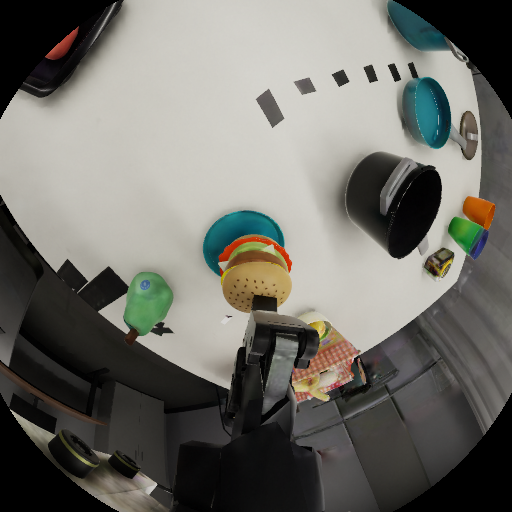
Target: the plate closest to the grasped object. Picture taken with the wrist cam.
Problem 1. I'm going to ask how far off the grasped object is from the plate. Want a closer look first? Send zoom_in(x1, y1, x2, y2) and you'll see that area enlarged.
zoom_in(150, 150, 340, 340)
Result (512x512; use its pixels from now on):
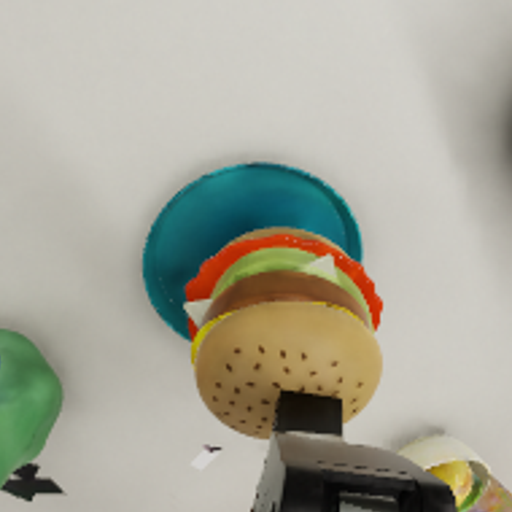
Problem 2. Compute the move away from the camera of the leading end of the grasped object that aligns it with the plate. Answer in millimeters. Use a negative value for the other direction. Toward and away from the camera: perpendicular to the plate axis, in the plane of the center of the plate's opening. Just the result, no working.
-7.2
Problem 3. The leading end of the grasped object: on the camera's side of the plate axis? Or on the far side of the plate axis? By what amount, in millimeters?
far side, 7.2 mm
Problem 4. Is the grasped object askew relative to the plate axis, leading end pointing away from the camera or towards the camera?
towards
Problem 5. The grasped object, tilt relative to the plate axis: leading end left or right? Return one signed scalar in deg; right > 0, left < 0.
9
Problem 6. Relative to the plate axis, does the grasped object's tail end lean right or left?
left
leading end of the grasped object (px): (282, 295)
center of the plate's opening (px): (255, 269)
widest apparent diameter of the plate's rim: 216 px
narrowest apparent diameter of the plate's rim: 184 px
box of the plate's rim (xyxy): [146, 166, 359, 352]
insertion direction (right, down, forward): [-0.18, -0.54, 0.82]
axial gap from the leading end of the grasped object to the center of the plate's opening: 14.5 mm
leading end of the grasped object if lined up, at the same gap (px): (259, 287)
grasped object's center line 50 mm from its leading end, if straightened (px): (306, 373)
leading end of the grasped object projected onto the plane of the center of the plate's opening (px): (276, 277)
